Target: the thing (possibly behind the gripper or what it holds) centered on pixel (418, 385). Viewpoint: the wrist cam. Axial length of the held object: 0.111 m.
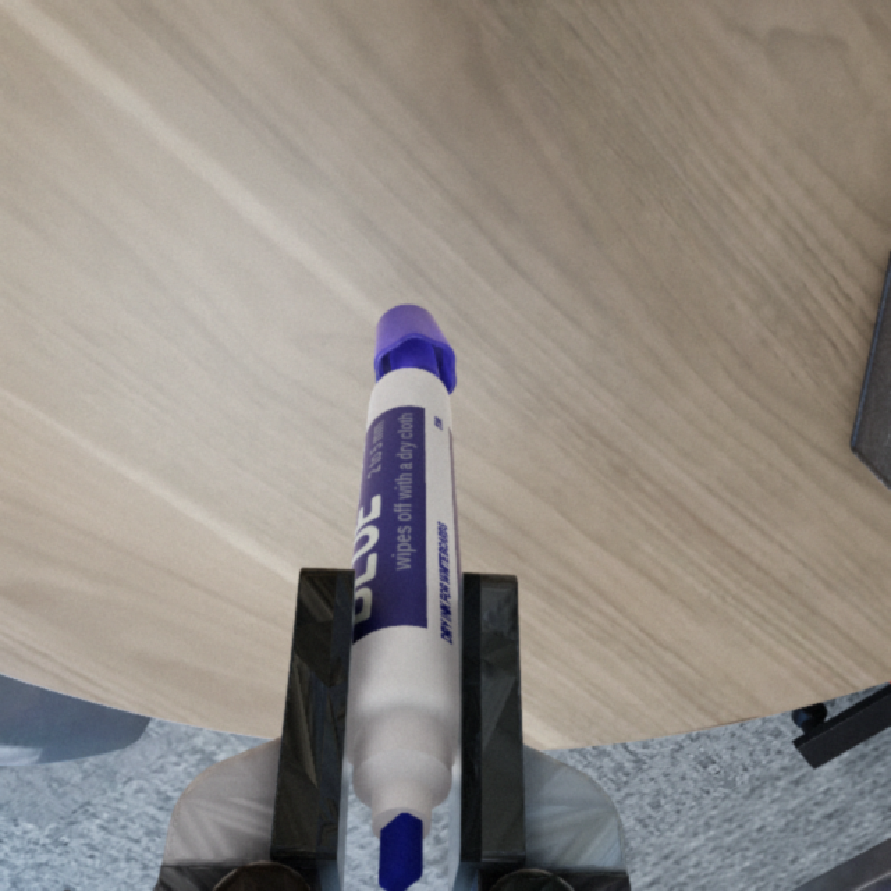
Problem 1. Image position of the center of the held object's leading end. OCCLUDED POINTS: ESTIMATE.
[410, 403]
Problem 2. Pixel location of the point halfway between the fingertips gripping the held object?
[406, 606]
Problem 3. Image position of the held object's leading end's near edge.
[402, 367]
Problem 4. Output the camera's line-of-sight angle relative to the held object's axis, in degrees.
28°
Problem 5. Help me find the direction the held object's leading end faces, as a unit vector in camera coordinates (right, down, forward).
[-0.02, -0.51, 0.86]
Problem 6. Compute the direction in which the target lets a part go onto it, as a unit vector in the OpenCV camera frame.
[-0.13, -0.51, 0.85]
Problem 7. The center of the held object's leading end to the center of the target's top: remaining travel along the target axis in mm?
7.4 mm
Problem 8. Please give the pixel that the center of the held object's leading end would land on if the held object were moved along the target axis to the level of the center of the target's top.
[406, 387]
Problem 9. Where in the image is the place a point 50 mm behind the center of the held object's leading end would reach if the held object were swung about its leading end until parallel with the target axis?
[438, 544]
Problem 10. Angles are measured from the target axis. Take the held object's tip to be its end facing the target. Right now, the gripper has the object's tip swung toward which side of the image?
Right
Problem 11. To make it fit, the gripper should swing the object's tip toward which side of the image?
Left
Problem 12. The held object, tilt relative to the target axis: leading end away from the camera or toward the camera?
Away
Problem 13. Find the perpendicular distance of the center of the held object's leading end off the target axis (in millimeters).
2.6 mm
